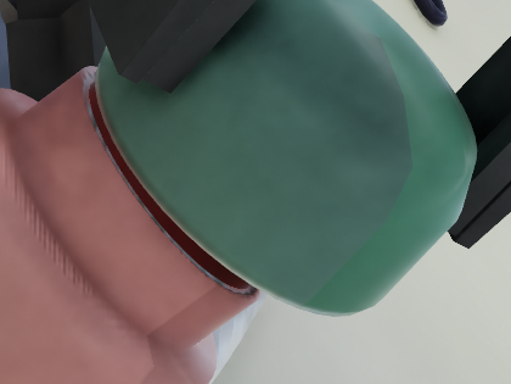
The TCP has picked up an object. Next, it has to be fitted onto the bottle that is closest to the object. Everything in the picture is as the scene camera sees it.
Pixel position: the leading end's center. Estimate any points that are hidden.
(239, 178)
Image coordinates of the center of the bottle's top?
(172, 183)
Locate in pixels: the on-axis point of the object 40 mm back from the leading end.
(376, 40)
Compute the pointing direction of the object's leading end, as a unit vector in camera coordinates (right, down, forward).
[-0.66, 0.64, 0.39]
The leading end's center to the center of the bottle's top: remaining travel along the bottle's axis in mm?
9.7 mm
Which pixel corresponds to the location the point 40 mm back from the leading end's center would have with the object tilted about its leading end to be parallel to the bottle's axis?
(403, 58)
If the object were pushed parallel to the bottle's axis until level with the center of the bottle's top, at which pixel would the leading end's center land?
(200, 206)
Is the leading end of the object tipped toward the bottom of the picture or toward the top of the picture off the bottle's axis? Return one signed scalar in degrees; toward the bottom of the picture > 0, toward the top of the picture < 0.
+8
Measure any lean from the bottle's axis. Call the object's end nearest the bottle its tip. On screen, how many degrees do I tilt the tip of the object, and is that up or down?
8°, up
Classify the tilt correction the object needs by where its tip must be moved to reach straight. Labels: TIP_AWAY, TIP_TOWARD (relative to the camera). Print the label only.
TIP_TOWARD
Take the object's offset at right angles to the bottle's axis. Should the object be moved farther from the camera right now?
No
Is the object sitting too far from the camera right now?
Yes
